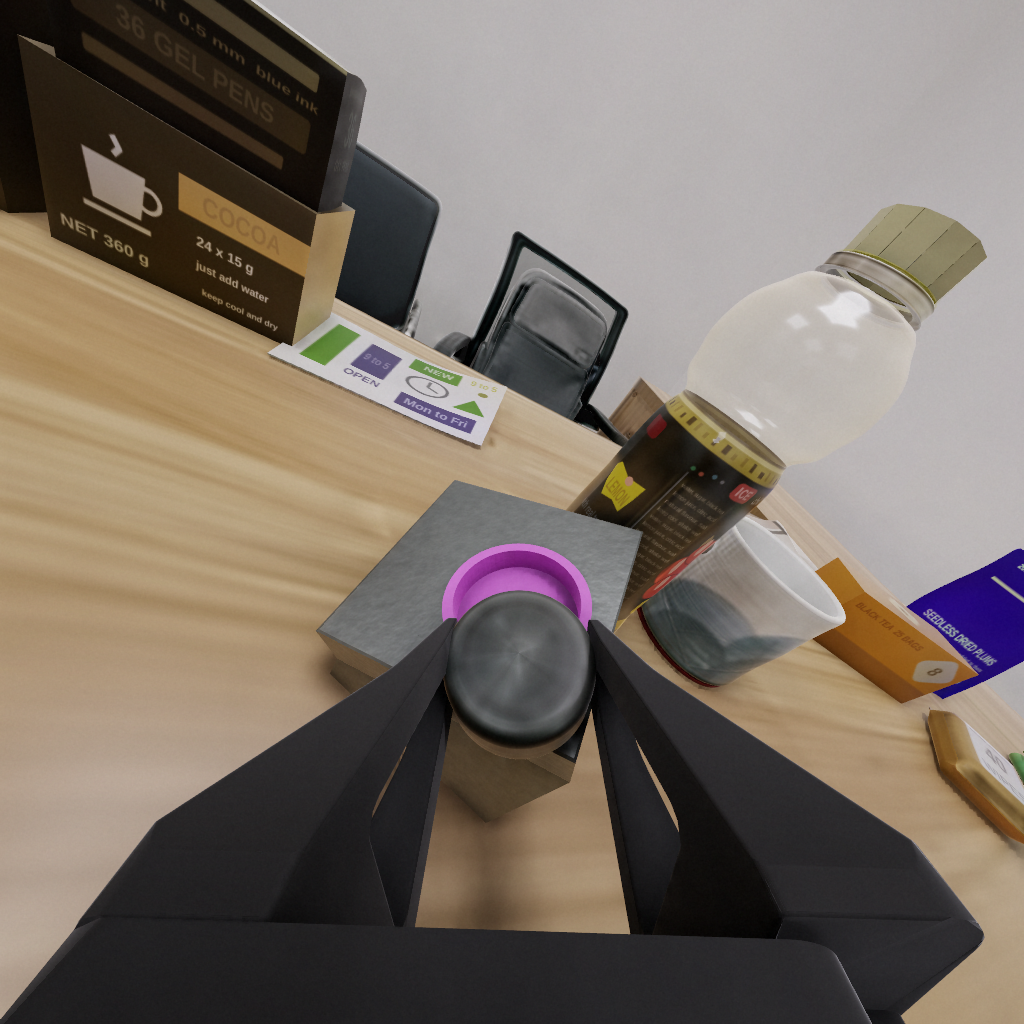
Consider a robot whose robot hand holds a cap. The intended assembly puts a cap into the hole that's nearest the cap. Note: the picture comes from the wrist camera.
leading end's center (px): (519, 676)
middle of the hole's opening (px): (516, 598)
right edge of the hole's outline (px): (580, 595)
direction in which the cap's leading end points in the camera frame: [0.02, 0.68, 0.74]
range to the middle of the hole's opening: 13.8 cm
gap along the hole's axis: 3.0 mm
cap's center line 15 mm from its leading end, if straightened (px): (518, 653)
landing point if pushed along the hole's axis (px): (519, 681)
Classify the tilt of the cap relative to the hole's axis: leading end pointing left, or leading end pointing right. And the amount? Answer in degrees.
left, 0.6°
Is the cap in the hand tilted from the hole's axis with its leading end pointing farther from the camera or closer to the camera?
farther
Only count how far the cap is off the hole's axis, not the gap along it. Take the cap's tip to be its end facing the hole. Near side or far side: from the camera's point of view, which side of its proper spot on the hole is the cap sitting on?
Near side
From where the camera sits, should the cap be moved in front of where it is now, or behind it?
behind
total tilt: 4.5°
